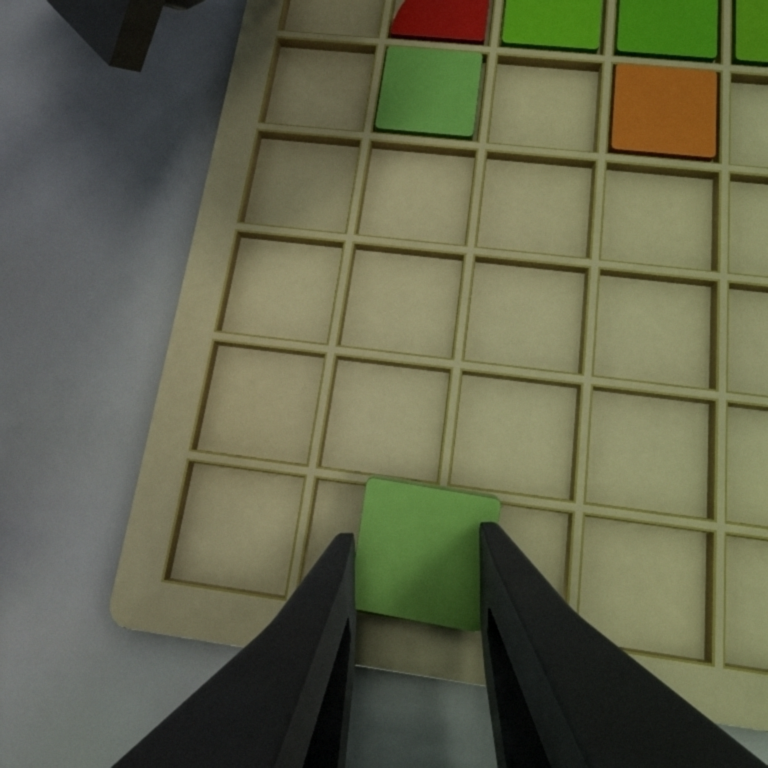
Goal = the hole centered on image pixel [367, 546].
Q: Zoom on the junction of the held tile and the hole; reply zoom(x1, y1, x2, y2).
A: zoom(180, 280, 650, 750)
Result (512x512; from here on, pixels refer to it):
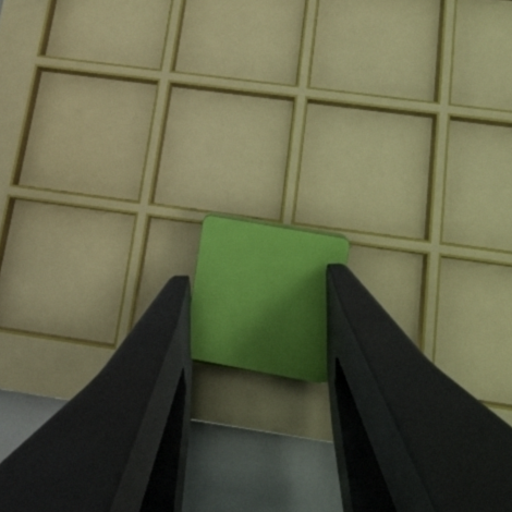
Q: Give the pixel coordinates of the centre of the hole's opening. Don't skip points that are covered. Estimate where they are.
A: x=204, y=290
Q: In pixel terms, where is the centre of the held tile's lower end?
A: x=266, y=292
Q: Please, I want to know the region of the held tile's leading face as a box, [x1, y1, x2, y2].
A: [185, 210, 349, 376]
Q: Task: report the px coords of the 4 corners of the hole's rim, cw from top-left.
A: x=148, y=215, x=279, y=233, x=263, y=369, x=126, y=348
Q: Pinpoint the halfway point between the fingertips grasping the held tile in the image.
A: x=257, y=298
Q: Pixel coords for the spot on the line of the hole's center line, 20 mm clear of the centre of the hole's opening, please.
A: x=194, y=293
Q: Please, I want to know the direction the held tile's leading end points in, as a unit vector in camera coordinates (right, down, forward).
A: [0.11, -0.02, 0.99]
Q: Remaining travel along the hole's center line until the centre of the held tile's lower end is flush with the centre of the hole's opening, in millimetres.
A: Unclear when looking along the axis: roughly 11 to 25 mm. A look from the side would settle it.
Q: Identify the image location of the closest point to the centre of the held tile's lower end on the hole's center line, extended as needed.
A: x=197, y=292
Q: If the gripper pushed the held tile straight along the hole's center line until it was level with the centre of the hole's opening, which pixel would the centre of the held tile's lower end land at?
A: x=265, y=290
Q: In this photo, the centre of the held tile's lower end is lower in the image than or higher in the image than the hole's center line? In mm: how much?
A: 0.0 mm
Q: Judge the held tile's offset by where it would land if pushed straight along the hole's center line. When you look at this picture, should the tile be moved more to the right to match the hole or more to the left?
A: left
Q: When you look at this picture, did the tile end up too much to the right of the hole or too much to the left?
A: right
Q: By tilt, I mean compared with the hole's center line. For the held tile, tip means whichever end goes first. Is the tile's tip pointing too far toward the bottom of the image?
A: No
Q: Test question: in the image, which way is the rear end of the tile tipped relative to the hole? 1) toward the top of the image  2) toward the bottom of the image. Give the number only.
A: 2
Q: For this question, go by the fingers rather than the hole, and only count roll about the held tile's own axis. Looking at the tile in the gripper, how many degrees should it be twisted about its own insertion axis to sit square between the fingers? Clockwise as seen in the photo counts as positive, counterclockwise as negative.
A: -9°
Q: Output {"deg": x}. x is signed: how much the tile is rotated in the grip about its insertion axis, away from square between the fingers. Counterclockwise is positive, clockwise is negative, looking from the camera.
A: {"deg": -9}
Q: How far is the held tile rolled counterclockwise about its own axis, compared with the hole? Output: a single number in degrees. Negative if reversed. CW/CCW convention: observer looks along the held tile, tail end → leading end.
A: -2
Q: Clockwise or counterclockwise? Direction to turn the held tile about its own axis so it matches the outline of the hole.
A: counterclockwise
